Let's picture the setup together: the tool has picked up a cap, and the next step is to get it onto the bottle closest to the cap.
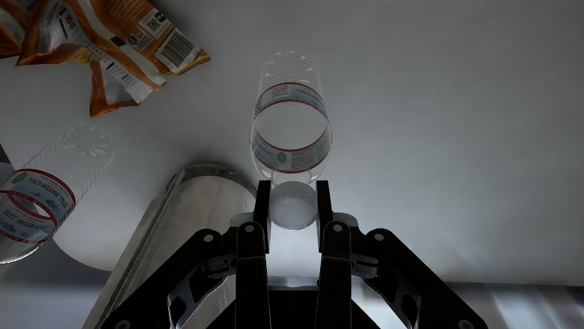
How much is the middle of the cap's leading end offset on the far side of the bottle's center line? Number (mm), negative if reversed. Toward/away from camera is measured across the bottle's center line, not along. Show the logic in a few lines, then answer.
Leading end at (293, 200), bottle at (291, 187)
Gap along the axis ≈ 20.2 mm
Pushed straight on, it lands at (293, 178)
Its miss has a component of 8.6 px toward the camera
Scale that way ≈ 1.26 px/mm
Offset = 8.6 / 1.26 = 6.8 mm
So: -6.8

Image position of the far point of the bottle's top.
(290, 200)

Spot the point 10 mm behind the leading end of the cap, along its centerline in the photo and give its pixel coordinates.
(293, 212)

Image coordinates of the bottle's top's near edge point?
(291, 172)

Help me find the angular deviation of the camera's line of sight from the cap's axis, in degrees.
41°

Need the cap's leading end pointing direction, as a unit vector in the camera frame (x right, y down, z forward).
[0.01, -0.57, 0.82]

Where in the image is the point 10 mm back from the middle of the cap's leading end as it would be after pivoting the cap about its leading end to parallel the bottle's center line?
(293, 212)
